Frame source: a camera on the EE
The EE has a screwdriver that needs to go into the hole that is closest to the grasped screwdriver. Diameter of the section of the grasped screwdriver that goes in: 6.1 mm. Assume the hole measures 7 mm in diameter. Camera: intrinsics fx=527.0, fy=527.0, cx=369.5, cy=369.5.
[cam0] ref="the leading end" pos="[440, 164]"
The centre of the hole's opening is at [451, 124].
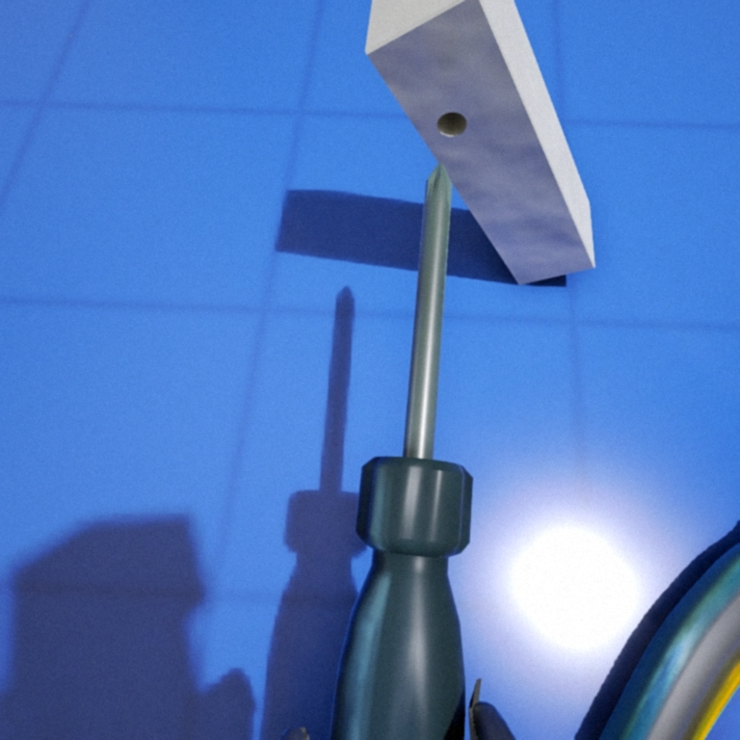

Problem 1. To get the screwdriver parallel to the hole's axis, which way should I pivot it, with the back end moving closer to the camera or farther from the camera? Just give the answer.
Closer
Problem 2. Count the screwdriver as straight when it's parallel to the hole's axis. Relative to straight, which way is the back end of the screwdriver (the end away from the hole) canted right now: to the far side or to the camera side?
Far side
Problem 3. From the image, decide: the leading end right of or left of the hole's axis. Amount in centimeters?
Left, 0.22 cm
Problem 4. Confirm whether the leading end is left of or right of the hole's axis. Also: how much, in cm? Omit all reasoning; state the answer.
Left, 0.22 cm
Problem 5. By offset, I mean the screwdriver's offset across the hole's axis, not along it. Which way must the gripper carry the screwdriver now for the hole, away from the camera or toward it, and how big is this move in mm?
Toward the camera, 2.7 mm.
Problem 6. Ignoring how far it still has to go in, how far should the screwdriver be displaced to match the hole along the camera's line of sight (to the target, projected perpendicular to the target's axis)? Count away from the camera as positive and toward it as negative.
-2.7 mm
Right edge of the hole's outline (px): [466, 124]
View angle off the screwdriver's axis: 53°
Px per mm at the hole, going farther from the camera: 3.5
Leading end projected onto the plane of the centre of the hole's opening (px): [442, 134]
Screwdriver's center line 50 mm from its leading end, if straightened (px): [429, 359]
